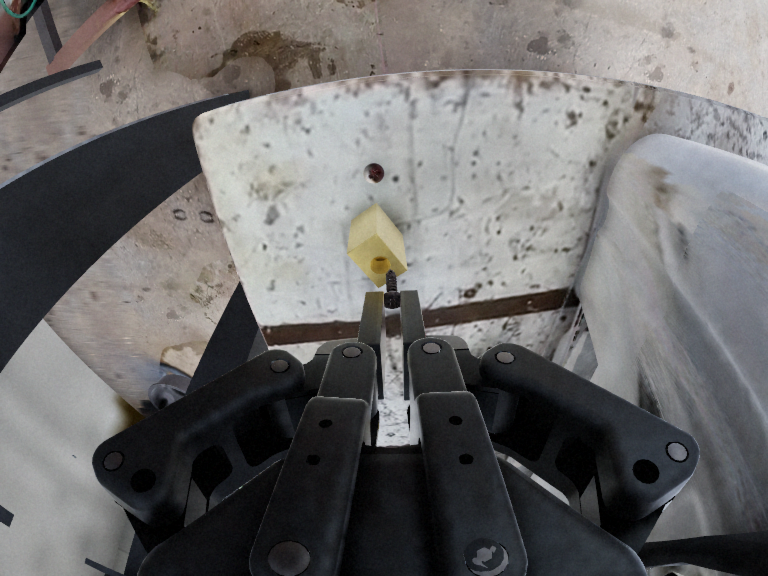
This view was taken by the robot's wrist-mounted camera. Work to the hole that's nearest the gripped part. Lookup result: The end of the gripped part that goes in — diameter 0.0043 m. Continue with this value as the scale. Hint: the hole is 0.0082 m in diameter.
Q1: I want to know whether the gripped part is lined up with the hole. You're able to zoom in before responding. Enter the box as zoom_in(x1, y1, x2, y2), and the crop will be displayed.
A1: zoom_in(350, 230, 450, 330)
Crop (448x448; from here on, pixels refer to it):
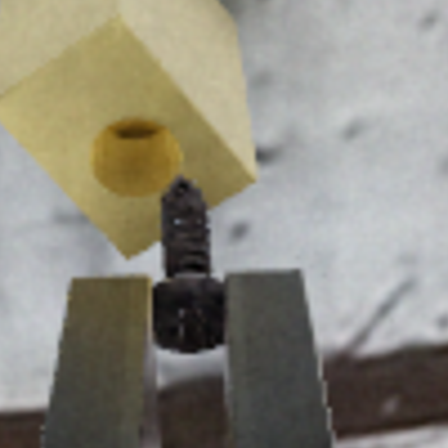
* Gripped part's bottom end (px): (180, 178)
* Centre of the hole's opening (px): (135, 158)
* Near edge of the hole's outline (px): (133, 118)
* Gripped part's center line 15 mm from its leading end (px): (188, 316)
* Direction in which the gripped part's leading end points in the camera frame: [-0.03, -0.80, 0.60]
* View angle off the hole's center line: 31.7°
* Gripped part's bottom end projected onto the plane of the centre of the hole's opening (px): (180, 170)
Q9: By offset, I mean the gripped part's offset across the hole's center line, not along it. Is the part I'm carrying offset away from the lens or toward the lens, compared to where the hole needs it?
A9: It's offset away from the lens.
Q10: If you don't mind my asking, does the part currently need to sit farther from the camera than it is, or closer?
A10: closer
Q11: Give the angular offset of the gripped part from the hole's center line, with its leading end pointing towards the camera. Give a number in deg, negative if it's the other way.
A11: 17.5
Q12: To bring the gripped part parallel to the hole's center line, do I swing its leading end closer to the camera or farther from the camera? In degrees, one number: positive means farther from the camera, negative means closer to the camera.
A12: 17.5
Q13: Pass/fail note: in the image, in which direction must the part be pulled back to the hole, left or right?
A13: Left
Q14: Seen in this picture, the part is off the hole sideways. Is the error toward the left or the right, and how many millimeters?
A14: Toward the right, 4.0 mm
